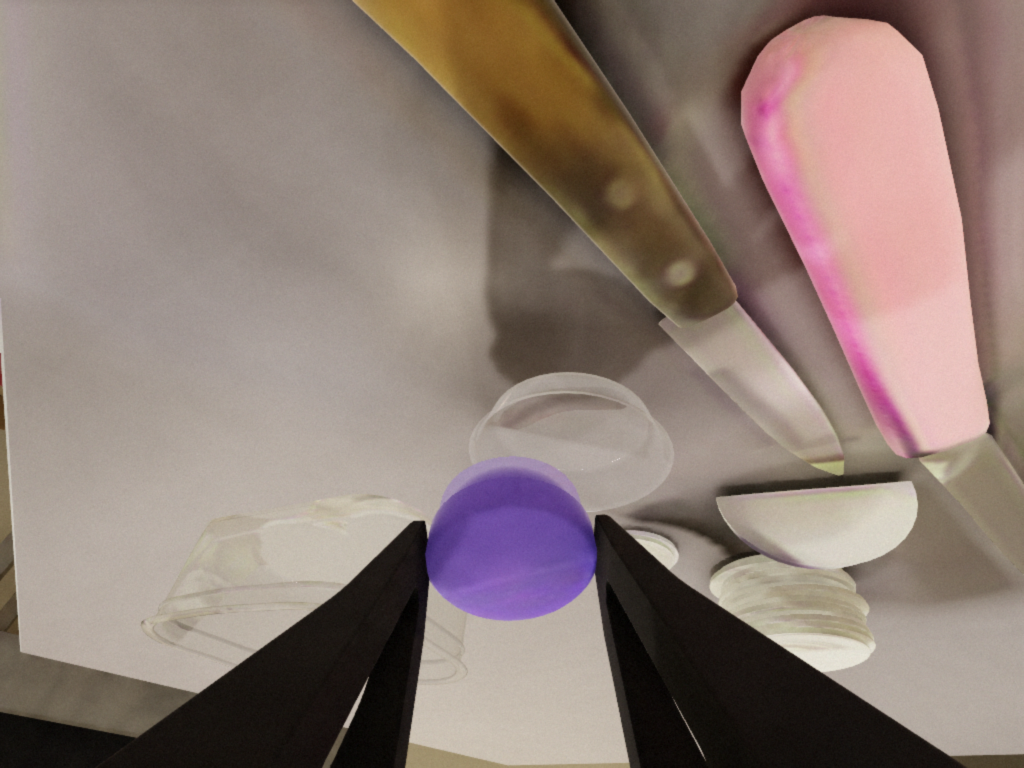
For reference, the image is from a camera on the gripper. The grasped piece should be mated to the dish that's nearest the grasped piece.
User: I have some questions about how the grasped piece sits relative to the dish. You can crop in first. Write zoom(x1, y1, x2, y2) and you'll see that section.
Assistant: zoom(220, 160, 790, 730)
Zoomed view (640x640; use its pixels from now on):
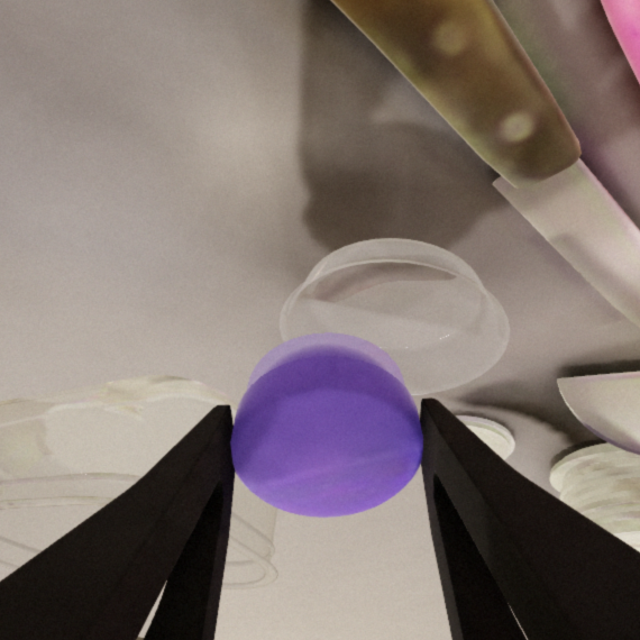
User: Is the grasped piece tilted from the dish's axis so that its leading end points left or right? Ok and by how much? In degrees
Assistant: 7 degrees left
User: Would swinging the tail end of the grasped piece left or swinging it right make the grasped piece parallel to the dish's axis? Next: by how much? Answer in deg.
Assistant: 7 degrees left
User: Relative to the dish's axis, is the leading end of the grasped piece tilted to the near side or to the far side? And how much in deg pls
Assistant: 17 degrees to the far side
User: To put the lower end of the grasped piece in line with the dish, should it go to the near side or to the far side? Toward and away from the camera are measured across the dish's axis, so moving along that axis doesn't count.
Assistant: Far side
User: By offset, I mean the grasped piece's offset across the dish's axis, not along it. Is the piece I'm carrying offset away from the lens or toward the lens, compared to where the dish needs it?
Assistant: It's offset toward the lens.
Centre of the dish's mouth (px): (391, 336)
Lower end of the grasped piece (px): (326, 395)
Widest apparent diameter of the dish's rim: 216 px
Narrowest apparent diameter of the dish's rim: 127 px
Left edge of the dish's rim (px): (285, 327)
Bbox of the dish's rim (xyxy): [286, 263, 501, 391]
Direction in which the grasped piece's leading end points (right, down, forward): [-0.02, -0.47, 0.88]
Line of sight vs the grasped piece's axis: 44 degrees
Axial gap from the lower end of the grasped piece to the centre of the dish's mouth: 20.3 mm
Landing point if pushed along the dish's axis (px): (334, 326)
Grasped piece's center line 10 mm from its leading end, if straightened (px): (321, 435)
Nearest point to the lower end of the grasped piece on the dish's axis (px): (389, 406)
